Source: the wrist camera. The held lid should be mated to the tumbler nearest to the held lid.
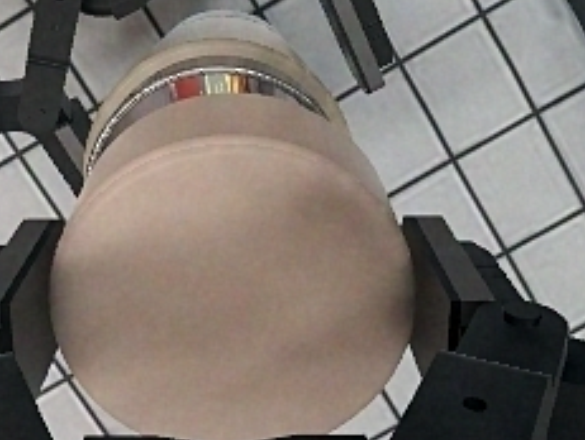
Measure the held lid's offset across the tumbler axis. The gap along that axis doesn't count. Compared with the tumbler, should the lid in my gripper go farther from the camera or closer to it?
It should go closer to the camera.

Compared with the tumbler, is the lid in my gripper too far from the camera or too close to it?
It's too far from the camera.

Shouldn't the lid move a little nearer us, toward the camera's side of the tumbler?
Yes

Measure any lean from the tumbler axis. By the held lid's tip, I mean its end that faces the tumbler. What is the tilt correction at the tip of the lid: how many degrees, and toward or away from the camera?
9.0° away from the camera

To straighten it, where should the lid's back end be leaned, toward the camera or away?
It should be leaned toward the camera.

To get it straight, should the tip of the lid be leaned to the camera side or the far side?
Lean it 9.0° to the far side.

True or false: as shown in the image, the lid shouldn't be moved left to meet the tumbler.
False

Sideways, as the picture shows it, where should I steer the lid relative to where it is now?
Further left

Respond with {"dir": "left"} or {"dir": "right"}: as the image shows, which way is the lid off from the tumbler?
{"dir": "right"}
